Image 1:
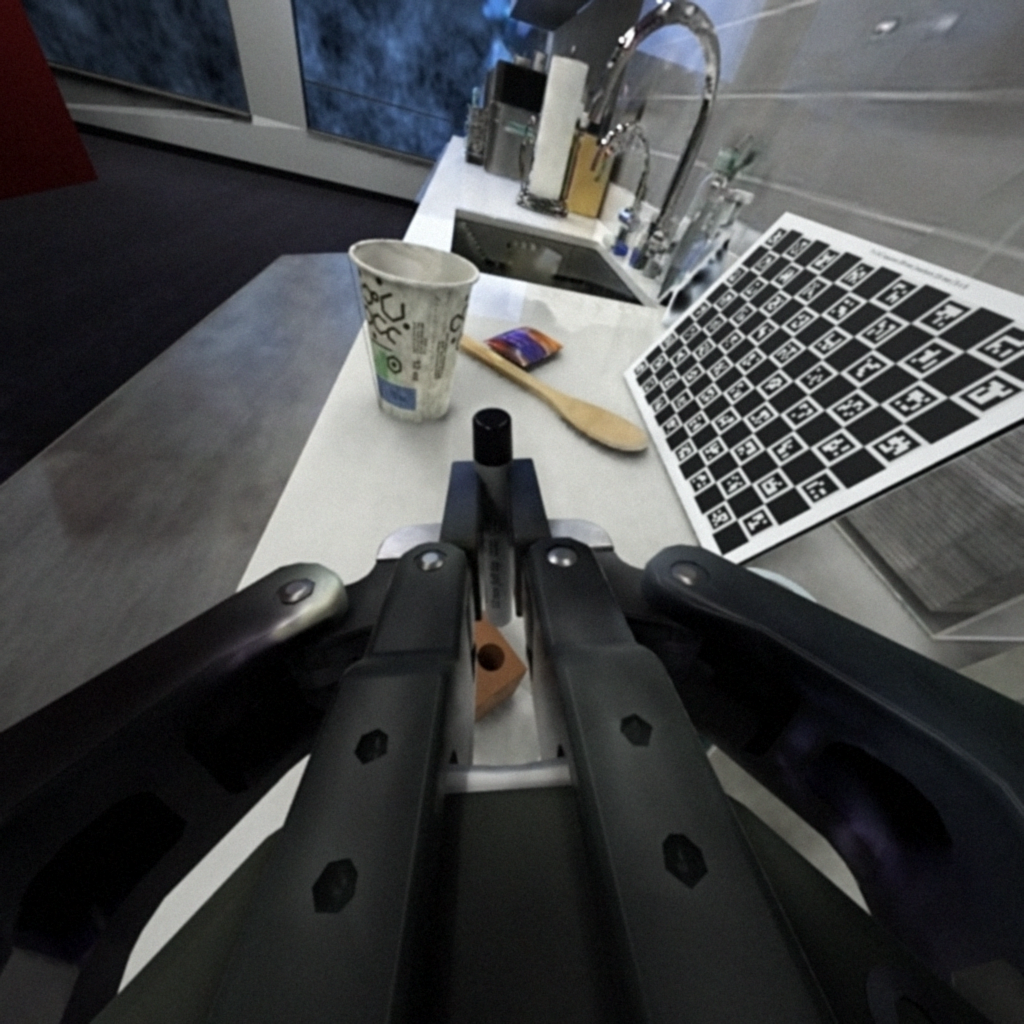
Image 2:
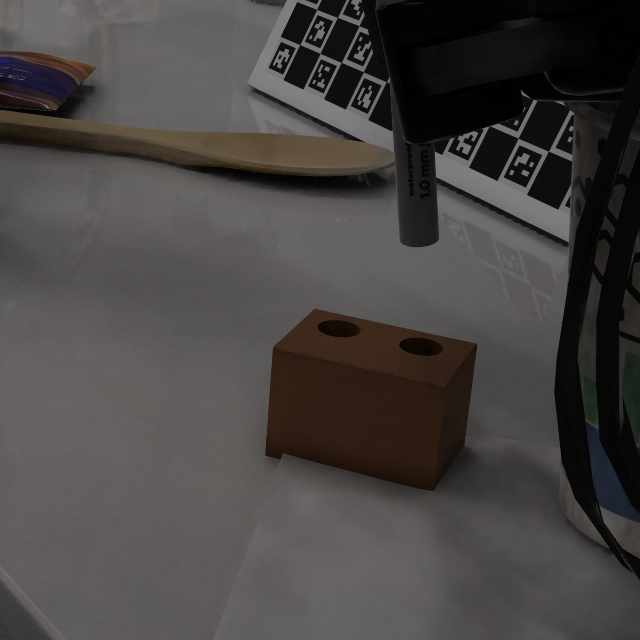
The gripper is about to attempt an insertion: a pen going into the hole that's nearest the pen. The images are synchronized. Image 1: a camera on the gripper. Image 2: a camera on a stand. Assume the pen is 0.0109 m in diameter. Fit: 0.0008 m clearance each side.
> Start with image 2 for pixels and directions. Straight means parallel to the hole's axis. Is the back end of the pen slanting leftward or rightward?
It slants leftward.
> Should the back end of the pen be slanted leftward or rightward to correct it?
It should be slanted rightward.
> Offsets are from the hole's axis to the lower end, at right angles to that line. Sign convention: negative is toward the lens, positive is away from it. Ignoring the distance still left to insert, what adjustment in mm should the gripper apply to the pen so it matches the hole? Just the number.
-1.8
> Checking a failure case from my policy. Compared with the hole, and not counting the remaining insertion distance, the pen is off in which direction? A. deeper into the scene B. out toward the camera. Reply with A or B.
A
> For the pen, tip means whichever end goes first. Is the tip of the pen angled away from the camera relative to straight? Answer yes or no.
yes
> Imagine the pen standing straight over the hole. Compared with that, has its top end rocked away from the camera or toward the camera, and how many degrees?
Toward the camera, 7 degrees.
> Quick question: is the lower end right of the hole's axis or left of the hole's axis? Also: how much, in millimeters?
3.9 mm left
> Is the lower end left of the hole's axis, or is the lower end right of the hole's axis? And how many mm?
3.9 mm left
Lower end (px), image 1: (498, 614)
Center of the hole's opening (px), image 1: (491, 656)
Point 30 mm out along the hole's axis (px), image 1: (503, 625)
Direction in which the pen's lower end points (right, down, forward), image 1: [-0.01, 0.69, 0.72]
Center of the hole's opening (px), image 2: (421, 346)
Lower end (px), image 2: (419, 238)
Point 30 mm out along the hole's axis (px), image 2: (432, 246)
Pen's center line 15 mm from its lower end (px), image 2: (416, 188)
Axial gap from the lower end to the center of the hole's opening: 31.3 mm
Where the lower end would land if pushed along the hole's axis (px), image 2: (407, 342)
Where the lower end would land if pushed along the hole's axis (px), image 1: (486, 648)
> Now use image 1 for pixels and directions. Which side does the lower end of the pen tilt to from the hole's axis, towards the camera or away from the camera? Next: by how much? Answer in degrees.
4 deg away
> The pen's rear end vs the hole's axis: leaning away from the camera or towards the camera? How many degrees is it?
4 deg towards
